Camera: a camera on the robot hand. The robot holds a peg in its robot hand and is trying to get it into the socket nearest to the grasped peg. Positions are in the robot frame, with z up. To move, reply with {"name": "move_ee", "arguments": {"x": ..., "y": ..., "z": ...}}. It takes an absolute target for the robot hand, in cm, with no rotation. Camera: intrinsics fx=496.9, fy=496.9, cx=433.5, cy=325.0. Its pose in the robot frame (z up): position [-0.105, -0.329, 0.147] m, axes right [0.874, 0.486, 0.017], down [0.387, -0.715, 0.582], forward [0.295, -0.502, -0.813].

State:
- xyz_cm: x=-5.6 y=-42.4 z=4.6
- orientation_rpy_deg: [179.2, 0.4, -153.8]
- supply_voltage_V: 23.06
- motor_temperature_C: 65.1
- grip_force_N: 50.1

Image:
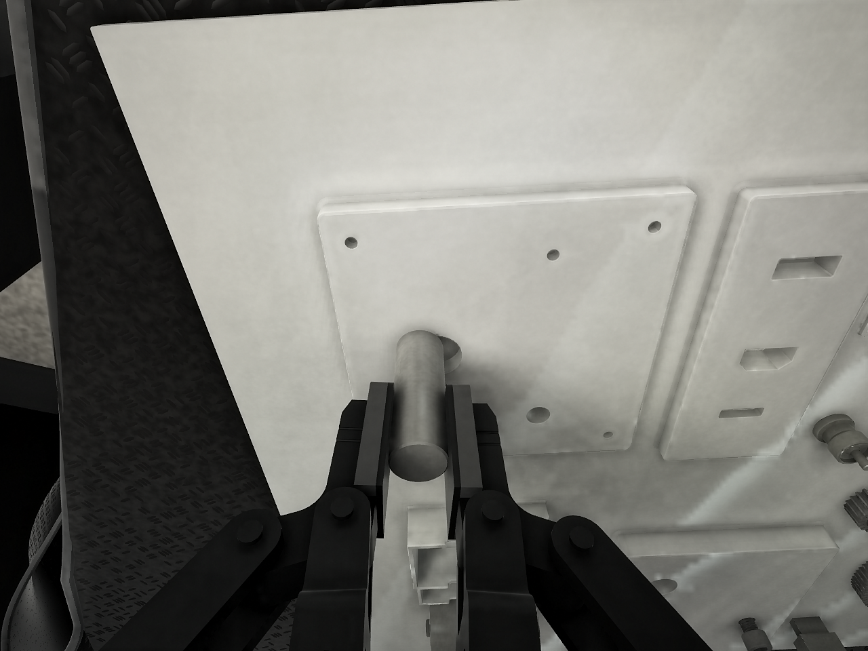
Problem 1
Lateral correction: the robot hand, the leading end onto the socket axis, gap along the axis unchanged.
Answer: {"name": "move_ee", "arguments": {"x": -4.9, "y": -42.5, "z": 4.6}}
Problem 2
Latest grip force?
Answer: 50.1 N
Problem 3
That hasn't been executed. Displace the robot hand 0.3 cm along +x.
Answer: {"name": "move_ee", "arguments": {"x": -5.3, "y": -42.4, "z": 4.6}}
